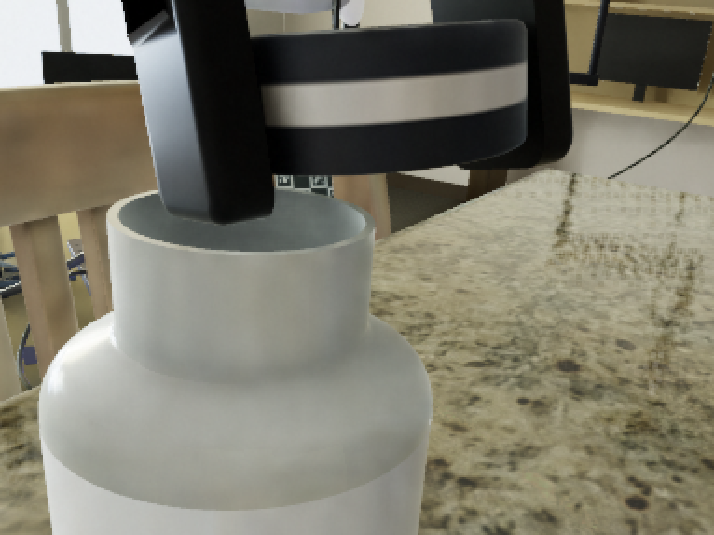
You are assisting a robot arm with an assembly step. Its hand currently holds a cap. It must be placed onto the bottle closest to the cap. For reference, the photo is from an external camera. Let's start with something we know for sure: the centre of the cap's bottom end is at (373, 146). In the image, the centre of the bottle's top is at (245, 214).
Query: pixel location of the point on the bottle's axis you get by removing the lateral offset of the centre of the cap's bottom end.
(245, 151)
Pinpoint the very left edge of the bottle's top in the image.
(110, 207)
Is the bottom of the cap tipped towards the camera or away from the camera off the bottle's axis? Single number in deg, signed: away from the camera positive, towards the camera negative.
-1.1
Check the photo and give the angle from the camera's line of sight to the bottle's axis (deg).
74.9 degrees
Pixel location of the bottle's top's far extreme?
(256, 185)
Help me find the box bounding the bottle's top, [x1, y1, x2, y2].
[106, 184, 374, 254]
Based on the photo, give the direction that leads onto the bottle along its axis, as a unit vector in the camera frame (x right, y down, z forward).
[-0.08, 0.91, 0.40]
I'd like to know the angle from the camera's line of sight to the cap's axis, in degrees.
81.1 degrees
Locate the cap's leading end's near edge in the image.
(385, 175)
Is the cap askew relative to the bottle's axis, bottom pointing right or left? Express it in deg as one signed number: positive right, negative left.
8.0
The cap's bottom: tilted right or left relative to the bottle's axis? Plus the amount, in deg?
right, 8.0 degrees
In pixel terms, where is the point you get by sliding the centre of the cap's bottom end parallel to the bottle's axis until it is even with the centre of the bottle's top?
(369, 202)
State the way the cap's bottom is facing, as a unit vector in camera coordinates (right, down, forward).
[0.06, 0.92, 0.39]
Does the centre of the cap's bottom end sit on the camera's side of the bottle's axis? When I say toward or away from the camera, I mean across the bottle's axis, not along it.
no
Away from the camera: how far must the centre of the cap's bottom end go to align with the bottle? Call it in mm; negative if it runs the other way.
-10
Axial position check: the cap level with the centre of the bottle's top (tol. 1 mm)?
no
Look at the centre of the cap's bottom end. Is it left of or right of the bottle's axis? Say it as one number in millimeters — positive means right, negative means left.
16
